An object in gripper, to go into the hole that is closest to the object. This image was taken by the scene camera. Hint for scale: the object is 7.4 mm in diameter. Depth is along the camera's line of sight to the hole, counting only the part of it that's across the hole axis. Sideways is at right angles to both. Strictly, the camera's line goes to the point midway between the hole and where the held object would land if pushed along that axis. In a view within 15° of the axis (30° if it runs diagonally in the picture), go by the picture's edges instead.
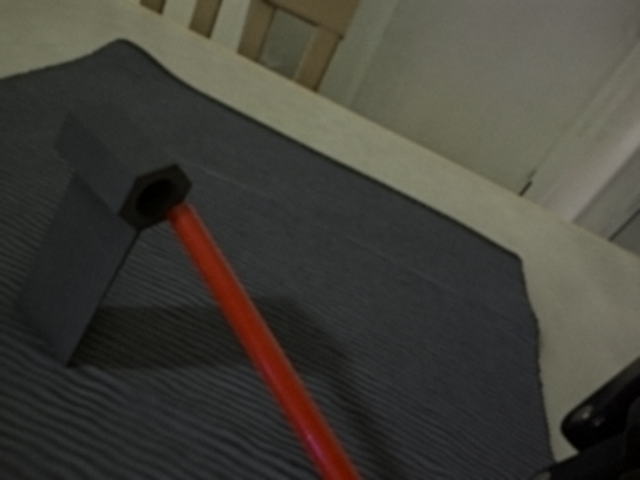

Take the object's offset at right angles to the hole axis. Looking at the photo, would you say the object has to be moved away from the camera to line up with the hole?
No

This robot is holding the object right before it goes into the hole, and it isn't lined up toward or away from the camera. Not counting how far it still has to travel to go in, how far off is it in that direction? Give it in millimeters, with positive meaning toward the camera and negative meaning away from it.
-5.5 mm

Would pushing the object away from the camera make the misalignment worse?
Yes

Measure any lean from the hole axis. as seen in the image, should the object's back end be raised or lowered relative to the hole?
it should be raised.

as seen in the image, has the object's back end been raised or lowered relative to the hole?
it's been lowered.

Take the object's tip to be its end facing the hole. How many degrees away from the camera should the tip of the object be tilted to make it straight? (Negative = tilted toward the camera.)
8°

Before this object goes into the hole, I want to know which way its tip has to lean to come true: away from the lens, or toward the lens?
Away from the lens
